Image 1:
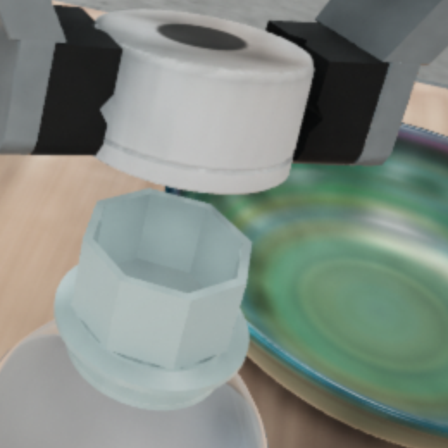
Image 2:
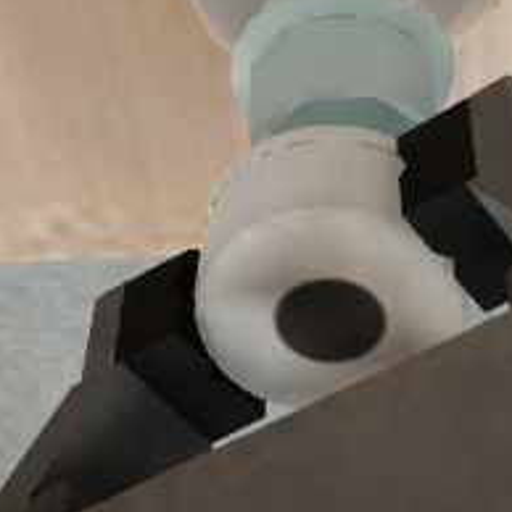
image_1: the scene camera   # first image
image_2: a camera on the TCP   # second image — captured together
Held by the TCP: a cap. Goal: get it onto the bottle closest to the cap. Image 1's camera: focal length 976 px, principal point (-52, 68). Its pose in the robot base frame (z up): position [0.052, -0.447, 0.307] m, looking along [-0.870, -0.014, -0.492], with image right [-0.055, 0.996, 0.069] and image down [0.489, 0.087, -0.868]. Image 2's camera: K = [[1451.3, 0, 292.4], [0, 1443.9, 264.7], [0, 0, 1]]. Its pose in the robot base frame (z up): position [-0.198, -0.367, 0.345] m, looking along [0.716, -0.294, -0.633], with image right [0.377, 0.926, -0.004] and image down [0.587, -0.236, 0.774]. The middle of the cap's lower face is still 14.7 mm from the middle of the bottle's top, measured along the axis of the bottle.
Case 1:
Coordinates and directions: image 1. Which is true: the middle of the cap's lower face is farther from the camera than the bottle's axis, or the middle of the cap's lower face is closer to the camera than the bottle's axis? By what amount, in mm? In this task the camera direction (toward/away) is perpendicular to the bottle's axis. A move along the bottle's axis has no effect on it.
Farther, 2.9 mm
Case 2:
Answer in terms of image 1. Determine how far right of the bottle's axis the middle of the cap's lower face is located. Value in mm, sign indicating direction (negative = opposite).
-1.5
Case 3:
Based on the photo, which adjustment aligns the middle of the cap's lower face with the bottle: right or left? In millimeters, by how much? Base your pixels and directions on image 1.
Right, 1.5 mm
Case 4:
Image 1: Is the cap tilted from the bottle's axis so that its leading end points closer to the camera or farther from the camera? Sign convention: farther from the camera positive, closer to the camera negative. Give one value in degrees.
-12
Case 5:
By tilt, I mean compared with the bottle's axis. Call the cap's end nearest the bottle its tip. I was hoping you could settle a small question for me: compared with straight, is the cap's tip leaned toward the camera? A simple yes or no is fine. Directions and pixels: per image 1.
Yes
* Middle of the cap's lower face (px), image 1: (178, 148)
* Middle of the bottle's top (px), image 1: (168, 240)
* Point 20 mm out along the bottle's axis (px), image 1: (193, 131)
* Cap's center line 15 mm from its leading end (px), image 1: (198, 52)
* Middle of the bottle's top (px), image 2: (345, 158)
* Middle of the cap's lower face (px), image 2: (333, 229)
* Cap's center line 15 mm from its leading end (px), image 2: (330, 308)
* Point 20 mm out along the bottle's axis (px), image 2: (348, 276)
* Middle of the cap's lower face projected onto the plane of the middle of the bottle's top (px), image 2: (331, 144)
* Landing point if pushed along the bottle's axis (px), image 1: (160, 226)
